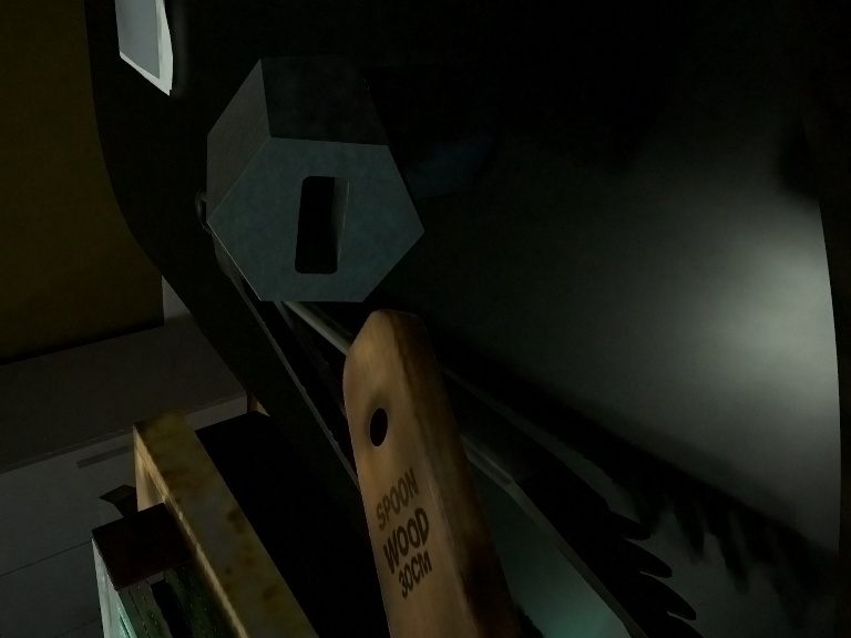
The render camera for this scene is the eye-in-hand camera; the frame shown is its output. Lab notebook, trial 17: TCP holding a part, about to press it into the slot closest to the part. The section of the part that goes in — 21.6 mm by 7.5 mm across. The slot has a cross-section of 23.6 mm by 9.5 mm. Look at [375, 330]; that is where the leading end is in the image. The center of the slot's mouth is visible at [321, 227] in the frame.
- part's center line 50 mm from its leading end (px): [442, 598]
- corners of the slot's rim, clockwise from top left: [302, 175], [350, 178], [337, 274], [293, 273]
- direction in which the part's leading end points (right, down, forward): [-0.23, -0.72, 0.65]
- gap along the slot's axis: 29.9 mm
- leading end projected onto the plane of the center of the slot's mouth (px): [352, 239]
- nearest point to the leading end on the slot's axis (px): [339, 319]
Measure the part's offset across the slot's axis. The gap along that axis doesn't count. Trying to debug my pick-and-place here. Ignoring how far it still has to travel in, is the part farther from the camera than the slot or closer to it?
Farther
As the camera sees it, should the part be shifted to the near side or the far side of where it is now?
the near side
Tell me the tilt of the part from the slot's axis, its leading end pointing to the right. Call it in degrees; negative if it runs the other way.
0
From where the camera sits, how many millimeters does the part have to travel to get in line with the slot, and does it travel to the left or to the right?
5.8 mm, to the left
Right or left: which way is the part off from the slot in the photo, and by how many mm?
Right, 5.8 mm
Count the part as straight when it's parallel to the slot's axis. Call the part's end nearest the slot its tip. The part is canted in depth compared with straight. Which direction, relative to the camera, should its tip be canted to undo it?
Away from the camera
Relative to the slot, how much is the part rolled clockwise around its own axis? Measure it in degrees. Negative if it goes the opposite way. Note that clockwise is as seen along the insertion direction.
15
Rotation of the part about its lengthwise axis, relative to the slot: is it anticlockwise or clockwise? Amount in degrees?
clockwise, 15 degrees
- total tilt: 7 degrees
